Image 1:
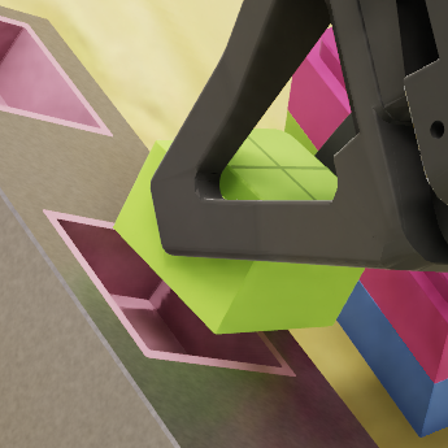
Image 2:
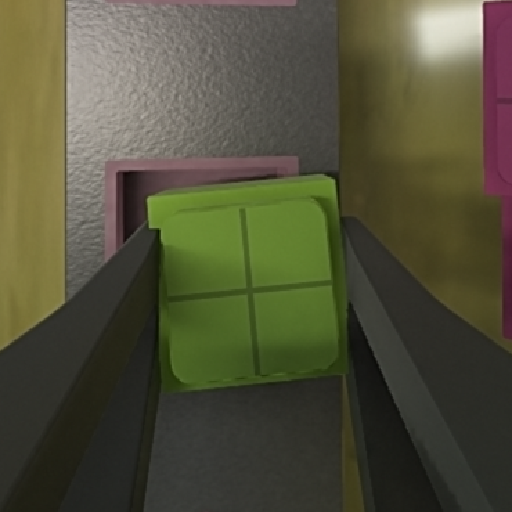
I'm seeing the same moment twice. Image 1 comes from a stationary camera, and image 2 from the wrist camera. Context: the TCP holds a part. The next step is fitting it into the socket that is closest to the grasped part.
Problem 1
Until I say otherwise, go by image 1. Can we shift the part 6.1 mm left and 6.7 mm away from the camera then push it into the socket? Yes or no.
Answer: No. That move goes the wrong way. Tilt the part's rear end 7 degrees right and 3 degrees away from the camera, pivoting on its leading end. Twist it 5 degrees clockwise, as seen from its rear end. Shift the part 6.1 mm left and 6.7 mm toward the camera. Then push it straight in.
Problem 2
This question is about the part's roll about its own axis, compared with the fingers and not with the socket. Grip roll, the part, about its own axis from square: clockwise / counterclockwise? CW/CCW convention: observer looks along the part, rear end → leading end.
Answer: counterclockwise
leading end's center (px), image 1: (223, 276)
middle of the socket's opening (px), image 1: (170, 293)
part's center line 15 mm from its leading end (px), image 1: (258, 210)
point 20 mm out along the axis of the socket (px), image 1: (230, 209)
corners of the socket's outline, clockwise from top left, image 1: (55, 218), (189, 243), (283, 367), (148, 349)
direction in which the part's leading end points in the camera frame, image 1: [-0.42, 0.81, 0.40]
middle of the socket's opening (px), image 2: (204, 254)
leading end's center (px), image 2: (251, 263)
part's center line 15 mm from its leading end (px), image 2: (250, 278)
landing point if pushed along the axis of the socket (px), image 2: (248, 255)
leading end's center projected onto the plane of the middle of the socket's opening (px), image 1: (205, 301)
